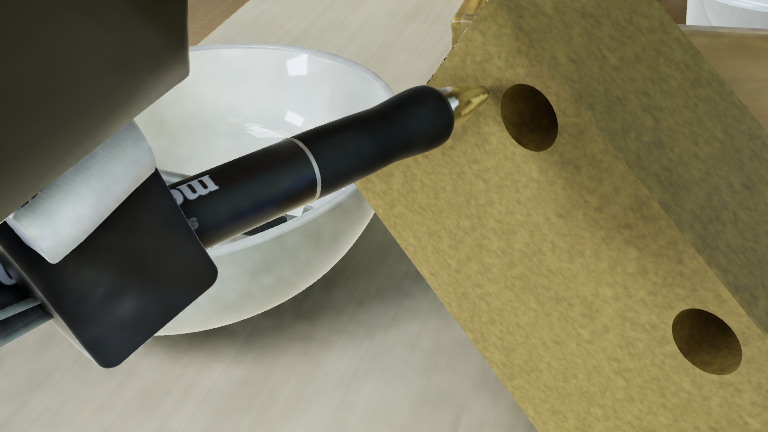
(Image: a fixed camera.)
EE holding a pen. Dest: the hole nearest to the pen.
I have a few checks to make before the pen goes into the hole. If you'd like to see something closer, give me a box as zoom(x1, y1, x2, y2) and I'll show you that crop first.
zoom(300, 0, 640, 340)
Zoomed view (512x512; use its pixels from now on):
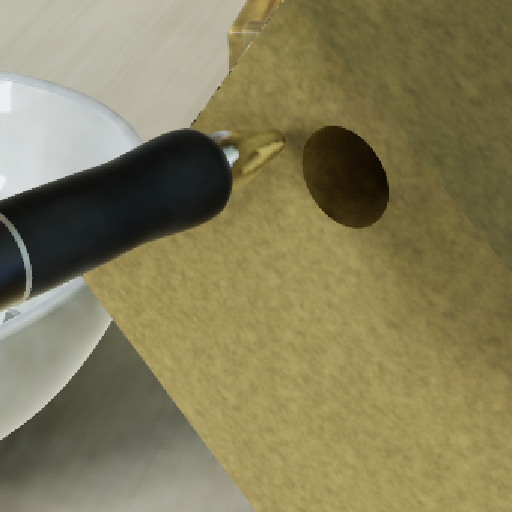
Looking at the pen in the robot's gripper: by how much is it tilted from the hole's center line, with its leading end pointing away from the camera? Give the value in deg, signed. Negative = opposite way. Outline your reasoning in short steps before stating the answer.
Leading end at [278, 139]
30 mm back along its center line: [107, 210]
If it were straight, that would be at [110, 229]
The difference has a component of 5.9 px nearer to the camera
At about 4.81 px/mm, that's 5.9 / 4.81 = 1.2 mm
Its rear end leans asin(1.2 / 30) = 2° that way, so its leading end points further from the camera
Answer: 2
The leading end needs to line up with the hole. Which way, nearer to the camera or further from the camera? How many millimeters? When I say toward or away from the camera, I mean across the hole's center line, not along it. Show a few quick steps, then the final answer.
Leading end at [278, 139], hole at [344, 177]
Gap along the axis ≈ 2.1 mm
Pushed straight in, it lands at [288, 133]
Its miss has a component of 26.9 px further from the camera
Scale that way ≈ 5.38 px/mm
Offset = 26.9 / 5.38 = 5.0 mm
Answer: Nearer, 5.0 mm
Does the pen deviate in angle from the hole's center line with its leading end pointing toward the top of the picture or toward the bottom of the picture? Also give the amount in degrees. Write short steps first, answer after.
Leading end at [278, 139]
30 mm back along its center line: [107, 210]
If it were straight, that would be at [110, 229]
The difference has a component of 17.6 px toward the top of the picture
At about 8.52 px/mm, that's 17.6 / 8.52 = 2.1 mm
Its rear end leans asin(2.1 / 30) = 4° that way, so its leading end points toward the bottom of the picture
Answer: Down, 4 degrees
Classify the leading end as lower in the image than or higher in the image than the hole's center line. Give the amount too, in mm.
Higher, 8.5 mm
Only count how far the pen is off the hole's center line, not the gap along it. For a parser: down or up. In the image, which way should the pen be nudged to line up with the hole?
down
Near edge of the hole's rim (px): [379, 159]
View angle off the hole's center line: 46 degrees
